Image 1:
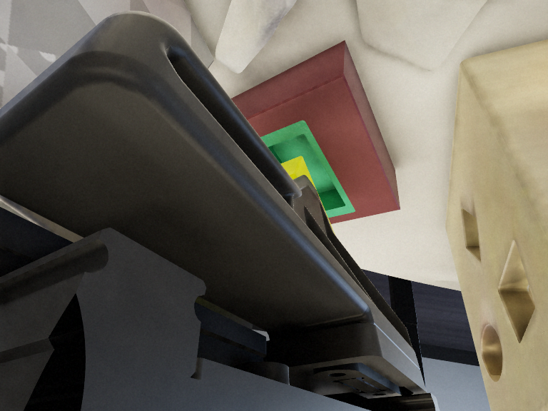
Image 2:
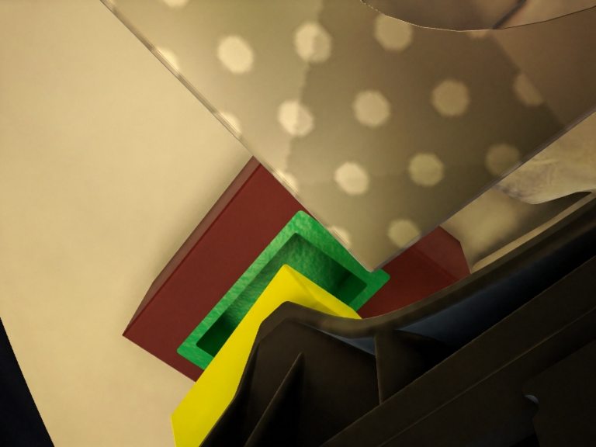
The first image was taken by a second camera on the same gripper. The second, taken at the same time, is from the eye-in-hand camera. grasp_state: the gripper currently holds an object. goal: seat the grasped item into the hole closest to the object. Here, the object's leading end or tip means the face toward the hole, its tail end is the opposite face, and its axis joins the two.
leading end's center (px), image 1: (297, 212)
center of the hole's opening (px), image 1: (303, 180)
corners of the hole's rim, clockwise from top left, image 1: (255, 151), (303, 133), (346, 205), (303, 216)
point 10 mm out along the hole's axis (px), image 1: (301, 192)
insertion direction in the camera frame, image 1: [0.17, -0.74, 0.65]
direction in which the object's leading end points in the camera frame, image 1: [0.18, -0.41, 0.90]
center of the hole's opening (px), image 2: (277, 316)
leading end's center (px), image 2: (263, 361)
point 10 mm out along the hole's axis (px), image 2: (274, 333)
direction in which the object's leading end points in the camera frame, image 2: [-0.29, -0.26, 0.92]
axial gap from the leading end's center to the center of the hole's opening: 24.4 mm
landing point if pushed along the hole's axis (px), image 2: (273, 316)
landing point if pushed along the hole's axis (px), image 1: (302, 182)

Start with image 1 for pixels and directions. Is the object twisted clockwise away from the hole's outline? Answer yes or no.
Yes

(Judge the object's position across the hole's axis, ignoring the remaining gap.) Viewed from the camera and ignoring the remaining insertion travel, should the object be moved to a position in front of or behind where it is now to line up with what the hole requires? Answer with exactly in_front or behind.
in_front

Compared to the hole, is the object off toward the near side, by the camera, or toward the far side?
Toward the far side, 1.6 mm.

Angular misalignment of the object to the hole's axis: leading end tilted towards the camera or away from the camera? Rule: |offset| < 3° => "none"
away

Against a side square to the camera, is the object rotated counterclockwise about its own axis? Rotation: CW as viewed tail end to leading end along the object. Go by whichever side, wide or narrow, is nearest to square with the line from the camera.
yes
